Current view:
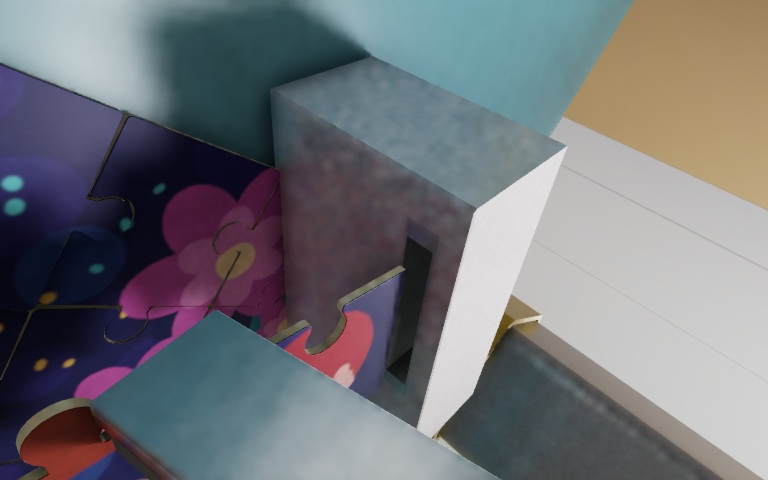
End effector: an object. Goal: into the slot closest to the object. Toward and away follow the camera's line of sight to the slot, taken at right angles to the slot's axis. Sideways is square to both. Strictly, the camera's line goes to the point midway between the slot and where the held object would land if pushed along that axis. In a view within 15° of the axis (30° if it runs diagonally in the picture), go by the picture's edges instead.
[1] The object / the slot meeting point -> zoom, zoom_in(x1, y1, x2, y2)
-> zoom_in(230, 180, 490, 440)
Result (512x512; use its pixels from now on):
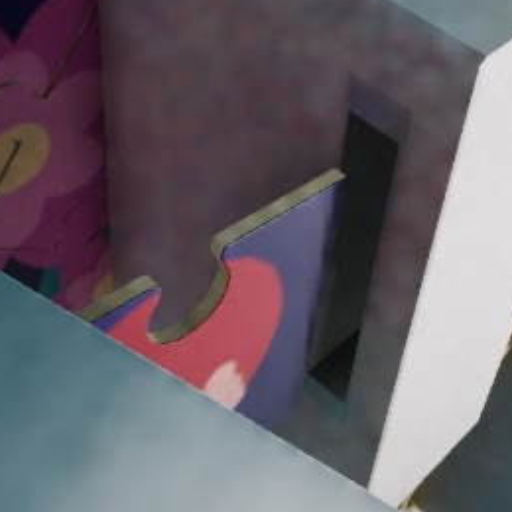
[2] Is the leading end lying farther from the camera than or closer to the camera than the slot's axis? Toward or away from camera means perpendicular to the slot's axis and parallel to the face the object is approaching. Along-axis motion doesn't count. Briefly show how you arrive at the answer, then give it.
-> Leading end at [316, 300], slot at [346, 275]
Gap along the axis ≈ 3.6 mm
Pushed straight in, it lands at [334, 284]
Its miss has a component of 14.8 px farther from the camera
Scale that way ≈ 4.14 px/mm
Offset = 14.8 / 4.14 = 3.6 mm
Answer: Farther
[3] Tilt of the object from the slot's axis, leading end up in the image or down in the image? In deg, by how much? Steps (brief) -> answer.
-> Leading end at [316, 300]
10 mm back along its center line: [256, 339]
If it were straight, that would be at [260, 345]
The difference has a component of 6.8 px up in the image
At about 8.36 px/mm, that's 6.8 / 8.36 = 0.8 mm
Its back end leans asin(0.8 / 10) = 5° that way, so its leading end points down in the image
Answer: 5° down
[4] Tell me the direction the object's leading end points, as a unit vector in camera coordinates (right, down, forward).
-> [0.73, -0.37, 0.58]
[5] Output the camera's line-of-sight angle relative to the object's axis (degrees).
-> 59
